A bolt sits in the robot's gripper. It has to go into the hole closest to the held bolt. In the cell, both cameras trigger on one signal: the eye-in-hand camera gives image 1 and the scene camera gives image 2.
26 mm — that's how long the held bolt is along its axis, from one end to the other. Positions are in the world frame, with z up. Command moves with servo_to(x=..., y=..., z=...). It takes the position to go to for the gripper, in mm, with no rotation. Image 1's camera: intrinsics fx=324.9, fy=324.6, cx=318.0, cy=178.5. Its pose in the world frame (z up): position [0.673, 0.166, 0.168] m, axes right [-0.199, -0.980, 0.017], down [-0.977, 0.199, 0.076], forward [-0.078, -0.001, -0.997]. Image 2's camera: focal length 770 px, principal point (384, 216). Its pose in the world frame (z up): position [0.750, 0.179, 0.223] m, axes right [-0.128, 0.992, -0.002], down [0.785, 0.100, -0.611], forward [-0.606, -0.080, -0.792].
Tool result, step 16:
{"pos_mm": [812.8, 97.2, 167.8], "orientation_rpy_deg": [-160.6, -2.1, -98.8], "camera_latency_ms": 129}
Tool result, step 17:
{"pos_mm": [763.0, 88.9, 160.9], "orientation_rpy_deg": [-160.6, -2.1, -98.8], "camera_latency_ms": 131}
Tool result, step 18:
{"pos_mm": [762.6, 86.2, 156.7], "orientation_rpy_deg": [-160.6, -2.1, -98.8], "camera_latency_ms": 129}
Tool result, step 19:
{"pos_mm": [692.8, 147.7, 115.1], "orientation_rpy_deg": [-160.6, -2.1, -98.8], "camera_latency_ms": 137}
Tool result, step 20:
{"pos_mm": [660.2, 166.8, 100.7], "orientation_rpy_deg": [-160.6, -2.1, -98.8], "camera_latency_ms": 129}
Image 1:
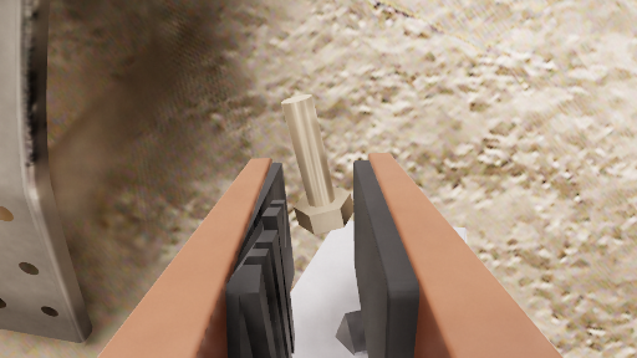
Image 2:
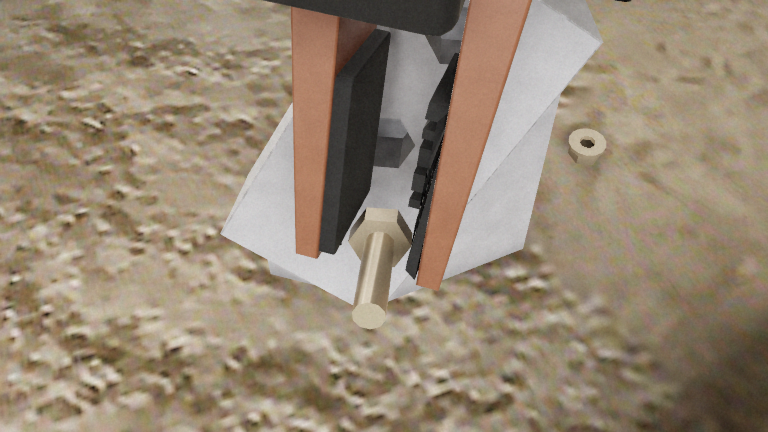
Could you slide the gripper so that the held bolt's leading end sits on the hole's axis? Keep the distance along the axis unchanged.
servo_to(x=659.2, y=164.2, z=103.7)
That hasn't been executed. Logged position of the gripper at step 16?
[812.8, 97.2, 167.8]
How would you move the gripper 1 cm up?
servo_to(x=660.2, y=166.8, z=110.7)
